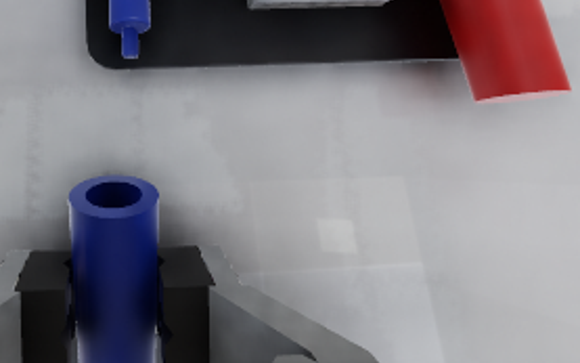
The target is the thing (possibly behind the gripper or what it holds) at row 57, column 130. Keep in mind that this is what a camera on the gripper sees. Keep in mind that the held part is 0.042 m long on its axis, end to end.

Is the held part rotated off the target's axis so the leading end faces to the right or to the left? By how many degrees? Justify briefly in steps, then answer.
Leading end at (113, 193)
30 mm back along its center line: (116, 322)
If it were straight, that would be at (118, 361)
The difference has a component of 2.6 px to the left
At about 4.87 px/mm, that's 2.6 / 4.87 = 0.5 mm
Its tail end leans asin(0.5 / 30) = 1° that way, so its leading end points to the right
Answer: 1° right
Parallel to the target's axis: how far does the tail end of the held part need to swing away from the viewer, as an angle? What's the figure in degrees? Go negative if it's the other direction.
-22
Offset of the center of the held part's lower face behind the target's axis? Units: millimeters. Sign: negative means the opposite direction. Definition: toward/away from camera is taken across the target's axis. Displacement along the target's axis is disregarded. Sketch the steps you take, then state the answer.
Leading end at (113, 193), target at (130, 57)
Gap along the axis ≈ 32.8 mm
Pushed straight on, it lands at (109, 45)
Its miss has a component of 12.0 px toward the viewer
Scale that way ≈ 1.25 px/mm
Offset = 12.0 / 1.25 = 9.6 mm
Answer: -9.6
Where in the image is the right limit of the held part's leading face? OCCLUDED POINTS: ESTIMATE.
(158, 193)
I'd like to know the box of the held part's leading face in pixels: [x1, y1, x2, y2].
[68, 175, 158, 218]
